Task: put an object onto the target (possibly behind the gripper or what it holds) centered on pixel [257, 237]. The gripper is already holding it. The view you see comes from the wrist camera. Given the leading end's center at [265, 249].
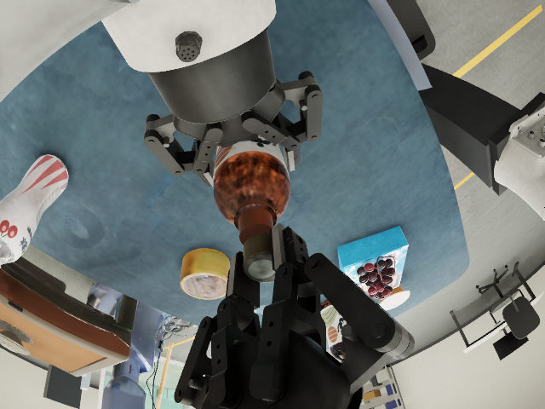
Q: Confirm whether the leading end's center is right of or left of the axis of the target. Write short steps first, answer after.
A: Leading end at [265, 249], target at [257, 237]
Gap along the axis ≈ 8.2 mm
Pushed straight on, it lands at [264, 241]
Its miss has a component of 6.4 px right
Scale that way ≈ 1.43 px/mm
Offset = 6.4 / 1.43 = 4.5 mm
So: Right
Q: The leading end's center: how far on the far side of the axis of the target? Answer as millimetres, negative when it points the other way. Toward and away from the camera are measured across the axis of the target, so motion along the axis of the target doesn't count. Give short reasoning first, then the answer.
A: Leading end at [265, 249], target at [257, 237]
Gap along the axis ≈ 8.2 mm
Pushed straight on, it lands at [264, 241]
Its miss has a component of 4.9 px away from the camera
Scale that way ≈ 0.97 px/mm
Offset = 4.9 / 0.97 = 5.1 mm
So: 5.1
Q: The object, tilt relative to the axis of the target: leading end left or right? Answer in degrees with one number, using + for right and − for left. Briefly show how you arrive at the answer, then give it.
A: Leading end at [265, 249]
10 mm back along its center line: [266, 260]
If it were straight, that would be at [267, 261]
The difference has a component of 1.2 px left
At about 1.52 px/mm, that's 1.2 / 1.52 = 0.8 mm
Its back end leans asin(0.8 / 10) = 5° that way, so its leading end points right
So: 5
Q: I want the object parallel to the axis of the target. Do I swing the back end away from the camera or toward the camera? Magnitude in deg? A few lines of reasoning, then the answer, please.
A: Leading end at [265, 249]
10 mm back along its center line: [266, 260]
If it were straight, that would be at [267, 261]
The difference has a component of 0.9 px toward the camera
At about 0.93 px/mm, that's 0.9 / 0.93 = 1.0 mm
Its back end leans asin(1.0 / 10) = 6° that way, so its leading end points away from the camera
So: Away, 6°
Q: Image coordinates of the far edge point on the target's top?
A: [259, 248]
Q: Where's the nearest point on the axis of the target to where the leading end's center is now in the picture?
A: [258, 245]
